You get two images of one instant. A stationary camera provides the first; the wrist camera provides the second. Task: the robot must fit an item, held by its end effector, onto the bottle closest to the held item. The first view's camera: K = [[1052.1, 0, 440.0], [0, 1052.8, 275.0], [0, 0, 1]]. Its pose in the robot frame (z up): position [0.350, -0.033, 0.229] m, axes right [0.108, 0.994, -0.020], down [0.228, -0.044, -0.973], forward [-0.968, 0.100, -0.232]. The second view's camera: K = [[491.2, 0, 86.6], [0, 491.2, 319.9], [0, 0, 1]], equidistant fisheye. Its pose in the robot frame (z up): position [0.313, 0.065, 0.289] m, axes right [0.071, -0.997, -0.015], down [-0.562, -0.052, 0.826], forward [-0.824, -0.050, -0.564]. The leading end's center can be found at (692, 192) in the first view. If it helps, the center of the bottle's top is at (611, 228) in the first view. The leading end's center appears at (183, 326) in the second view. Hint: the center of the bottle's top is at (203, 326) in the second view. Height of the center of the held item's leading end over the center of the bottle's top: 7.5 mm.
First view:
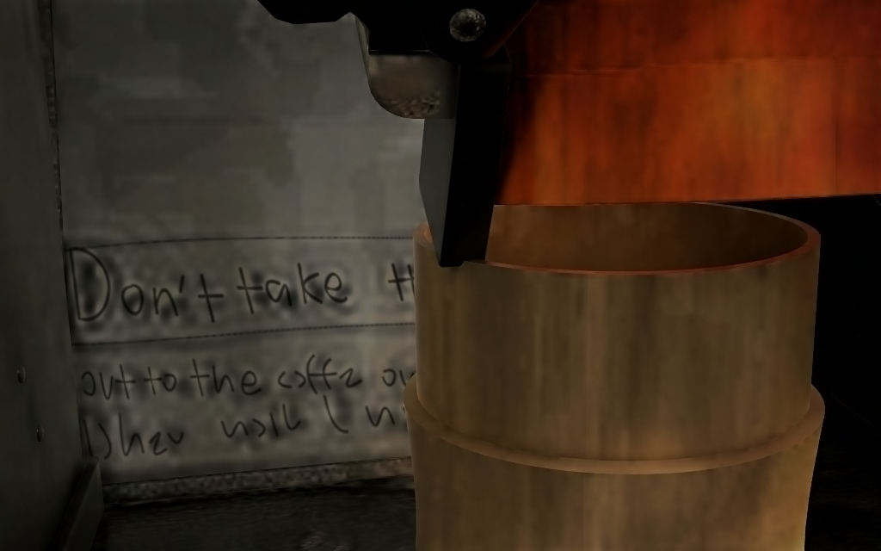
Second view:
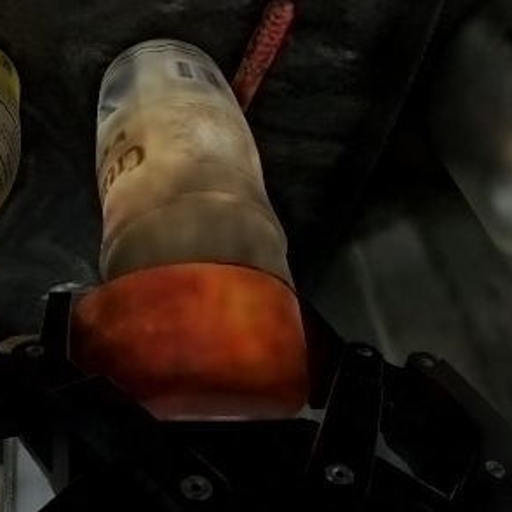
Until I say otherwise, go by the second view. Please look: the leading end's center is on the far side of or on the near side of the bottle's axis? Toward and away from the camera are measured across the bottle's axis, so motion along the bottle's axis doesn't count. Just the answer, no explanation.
near side
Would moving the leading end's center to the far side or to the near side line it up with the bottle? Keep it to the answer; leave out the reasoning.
far side
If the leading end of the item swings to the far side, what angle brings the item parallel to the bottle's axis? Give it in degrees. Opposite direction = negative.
+7
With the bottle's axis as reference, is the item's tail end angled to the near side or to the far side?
far side
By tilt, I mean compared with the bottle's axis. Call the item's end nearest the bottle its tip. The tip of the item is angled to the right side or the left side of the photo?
It is angled to the right side.
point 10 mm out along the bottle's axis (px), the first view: (612, 171)
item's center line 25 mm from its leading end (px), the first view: (689, 37)
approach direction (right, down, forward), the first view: [0.02, 0.97, 0.23]
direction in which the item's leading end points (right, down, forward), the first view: [0.04, 0.99, 0.10]
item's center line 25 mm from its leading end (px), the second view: (189, 399)
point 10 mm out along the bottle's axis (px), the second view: (207, 350)
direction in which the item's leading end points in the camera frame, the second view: [0.02, -0.89, 0.45]
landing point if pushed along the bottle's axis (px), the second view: (181, 307)
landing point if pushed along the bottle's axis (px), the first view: (690, 237)
